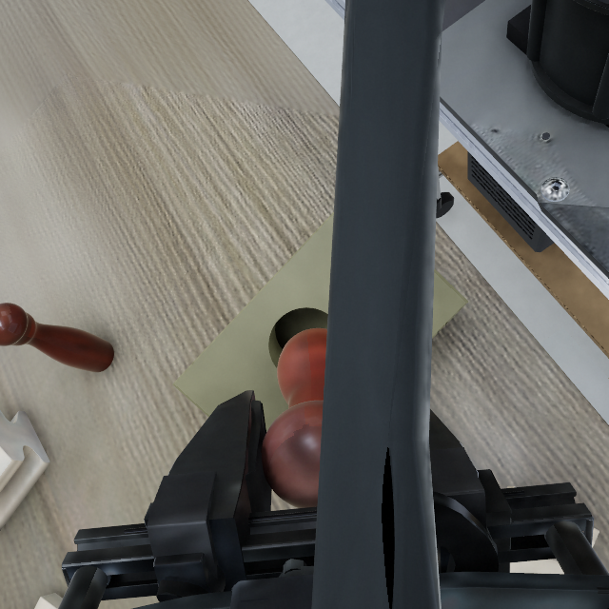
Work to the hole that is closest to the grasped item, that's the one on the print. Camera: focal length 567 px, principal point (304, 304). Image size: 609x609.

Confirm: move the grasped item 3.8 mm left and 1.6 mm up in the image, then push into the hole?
No. Swing the grasped item's tail end 16 degrees up in the image, pivoting on its leading end. Then make that move, and slide it straight in.
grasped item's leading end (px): (318, 361)
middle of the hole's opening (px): (306, 345)
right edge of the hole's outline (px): (344, 345)
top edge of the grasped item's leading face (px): (318, 326)
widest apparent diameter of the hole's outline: 76 px
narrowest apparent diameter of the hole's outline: 74 px
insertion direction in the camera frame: [0.01, -0.12, 0.99]
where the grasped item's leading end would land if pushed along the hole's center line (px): (317, 350)
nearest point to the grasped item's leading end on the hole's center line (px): (305, 356)
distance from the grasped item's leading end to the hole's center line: 4.1 mm
